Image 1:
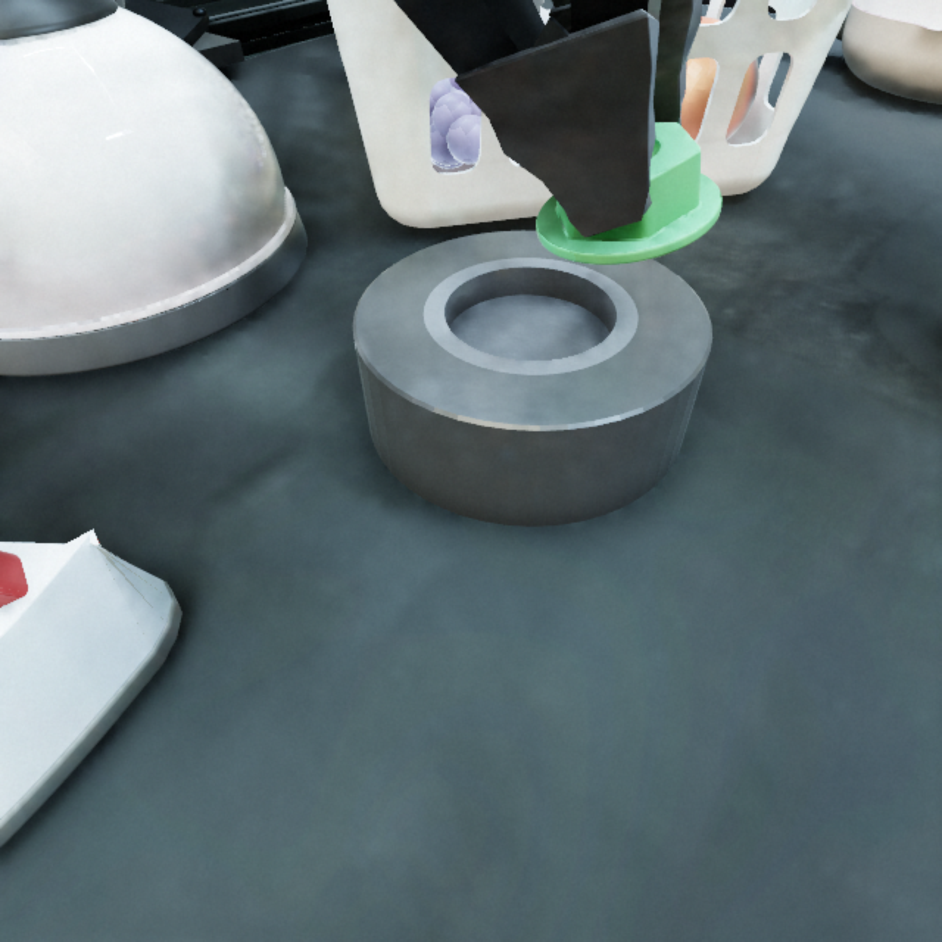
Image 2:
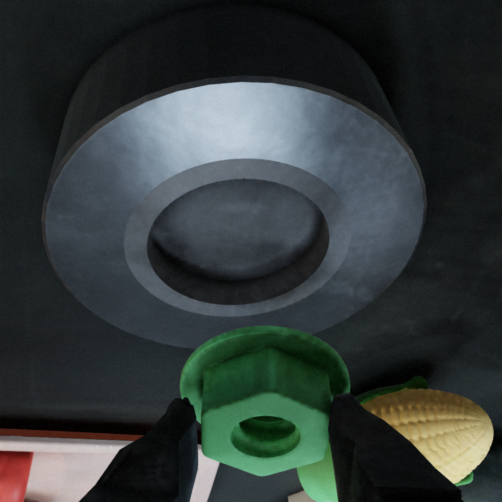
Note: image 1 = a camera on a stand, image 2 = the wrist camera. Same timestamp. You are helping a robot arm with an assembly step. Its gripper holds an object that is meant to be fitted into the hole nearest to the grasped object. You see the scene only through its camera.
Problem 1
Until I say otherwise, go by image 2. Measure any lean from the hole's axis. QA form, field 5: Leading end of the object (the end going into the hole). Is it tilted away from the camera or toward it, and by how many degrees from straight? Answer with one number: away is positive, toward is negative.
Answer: 11°

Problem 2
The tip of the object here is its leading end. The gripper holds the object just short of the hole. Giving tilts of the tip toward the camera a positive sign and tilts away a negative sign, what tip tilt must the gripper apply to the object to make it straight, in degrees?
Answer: +11°

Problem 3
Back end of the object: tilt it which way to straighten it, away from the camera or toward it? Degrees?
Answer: Away from the camera, 11°

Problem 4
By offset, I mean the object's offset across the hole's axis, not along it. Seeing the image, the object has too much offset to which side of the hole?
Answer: The right

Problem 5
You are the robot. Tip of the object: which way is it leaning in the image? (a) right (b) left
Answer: a

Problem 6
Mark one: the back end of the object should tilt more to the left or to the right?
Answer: right

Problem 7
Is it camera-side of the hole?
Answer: No.

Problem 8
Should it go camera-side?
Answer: Yes.
